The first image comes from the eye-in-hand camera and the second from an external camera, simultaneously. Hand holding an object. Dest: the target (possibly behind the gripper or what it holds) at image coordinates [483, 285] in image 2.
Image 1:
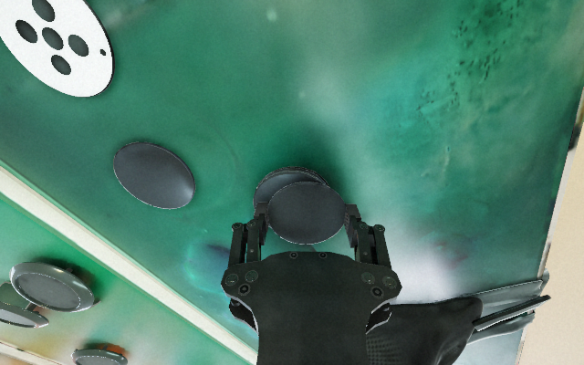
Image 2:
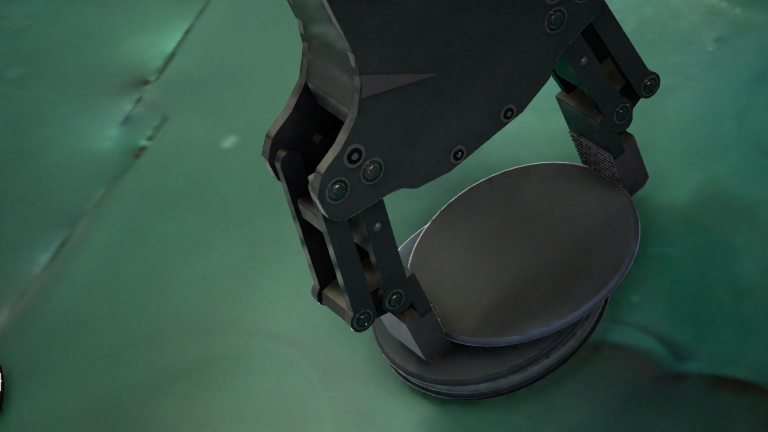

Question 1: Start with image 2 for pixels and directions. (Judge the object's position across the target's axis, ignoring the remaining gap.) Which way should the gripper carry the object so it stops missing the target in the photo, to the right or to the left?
It should carry it to the left.
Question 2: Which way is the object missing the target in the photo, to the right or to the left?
It's missing it to the right.
